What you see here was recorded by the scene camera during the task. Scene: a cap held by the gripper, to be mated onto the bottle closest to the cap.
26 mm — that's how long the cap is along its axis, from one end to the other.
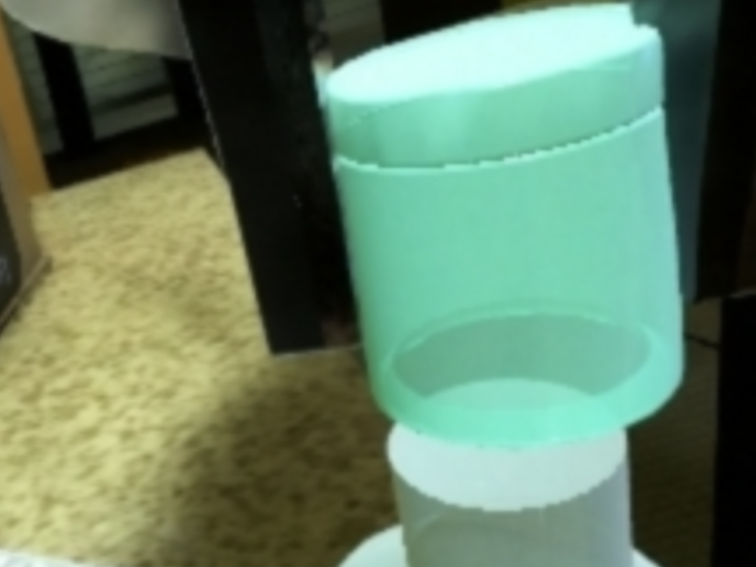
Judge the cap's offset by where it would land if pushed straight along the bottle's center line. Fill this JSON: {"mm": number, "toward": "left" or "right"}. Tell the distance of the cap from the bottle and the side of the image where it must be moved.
{"mm": 1.6, "toward": "left"}
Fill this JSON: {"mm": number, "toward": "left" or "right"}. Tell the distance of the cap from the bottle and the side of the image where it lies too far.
{"mm": 1.6, "toward": "right"}
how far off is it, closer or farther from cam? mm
farther, 2.9 mm
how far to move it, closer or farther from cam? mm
closer, 2.9 mm
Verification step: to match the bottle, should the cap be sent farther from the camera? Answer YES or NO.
NO
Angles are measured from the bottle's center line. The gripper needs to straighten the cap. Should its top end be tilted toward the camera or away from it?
toward
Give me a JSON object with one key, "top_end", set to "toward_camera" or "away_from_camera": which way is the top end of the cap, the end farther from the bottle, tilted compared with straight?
{"top_end": "away_from_camera"}
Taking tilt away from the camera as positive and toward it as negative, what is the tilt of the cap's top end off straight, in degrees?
+3°
